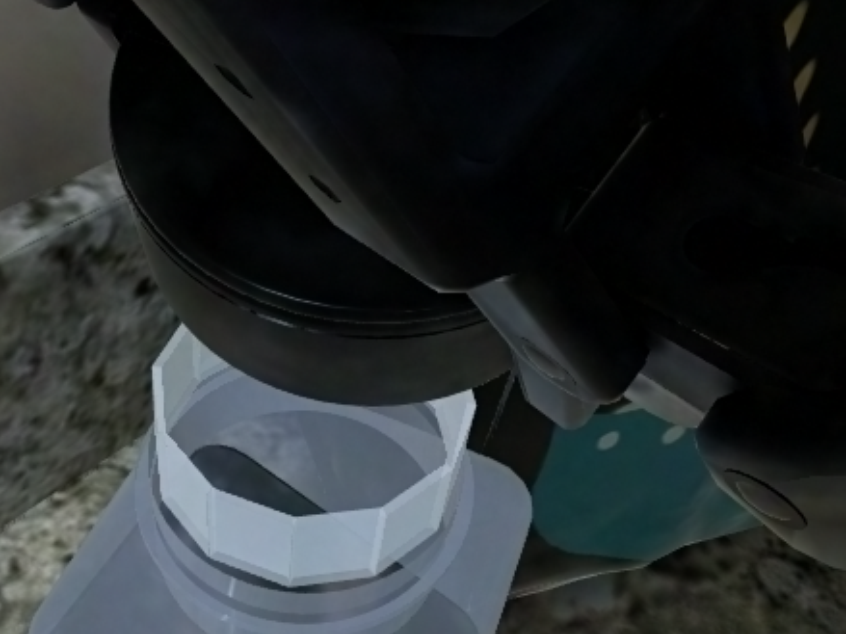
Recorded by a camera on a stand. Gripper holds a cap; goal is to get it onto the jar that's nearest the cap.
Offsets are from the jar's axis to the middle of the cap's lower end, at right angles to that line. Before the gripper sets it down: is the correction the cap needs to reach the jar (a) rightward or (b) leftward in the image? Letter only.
b
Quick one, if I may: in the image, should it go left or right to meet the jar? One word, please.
left
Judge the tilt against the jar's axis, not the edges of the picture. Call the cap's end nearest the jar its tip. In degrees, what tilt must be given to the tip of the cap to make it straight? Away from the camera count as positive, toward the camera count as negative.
-16°
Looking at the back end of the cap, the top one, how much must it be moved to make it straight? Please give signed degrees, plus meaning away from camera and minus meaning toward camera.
+16°
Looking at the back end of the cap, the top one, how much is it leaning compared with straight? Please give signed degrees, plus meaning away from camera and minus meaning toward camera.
-16°
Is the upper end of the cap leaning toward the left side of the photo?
Yes
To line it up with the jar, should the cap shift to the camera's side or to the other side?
the other side
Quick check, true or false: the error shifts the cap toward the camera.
True
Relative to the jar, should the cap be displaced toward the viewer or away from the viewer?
Away from the viewer
